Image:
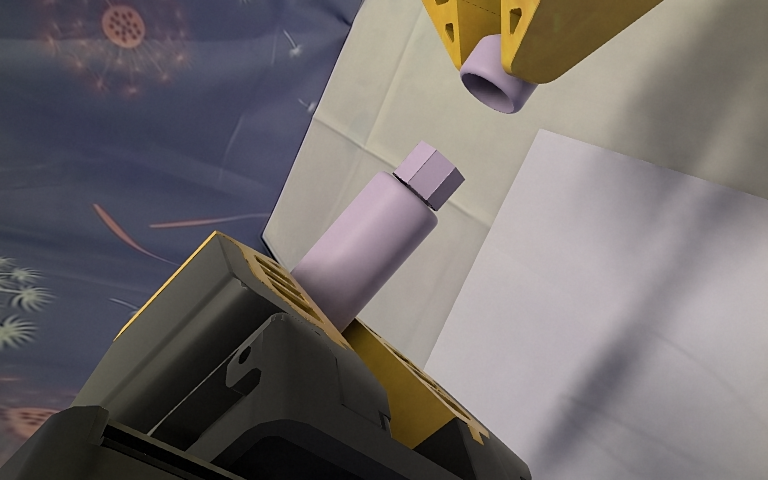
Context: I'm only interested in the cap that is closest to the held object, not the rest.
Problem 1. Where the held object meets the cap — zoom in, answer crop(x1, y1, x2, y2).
crop(200, 0, 640, 440)
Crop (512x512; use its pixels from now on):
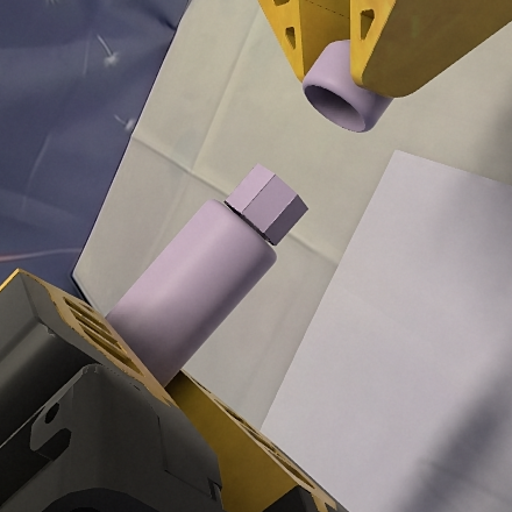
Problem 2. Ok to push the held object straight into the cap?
No. Tilt the held object's rear end 6° to the right, pivoting on its leading end. Shift the held object 12 mm away from the viewer. Then push it straight in.
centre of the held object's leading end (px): (281, 187)
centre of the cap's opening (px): (334, 108)
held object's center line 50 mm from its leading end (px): (140, 346)
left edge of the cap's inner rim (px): (304, 87)
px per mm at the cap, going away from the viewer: 1.4
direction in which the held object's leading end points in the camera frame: [0.66, -0.75, -0.04]
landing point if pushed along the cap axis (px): (346, 94)
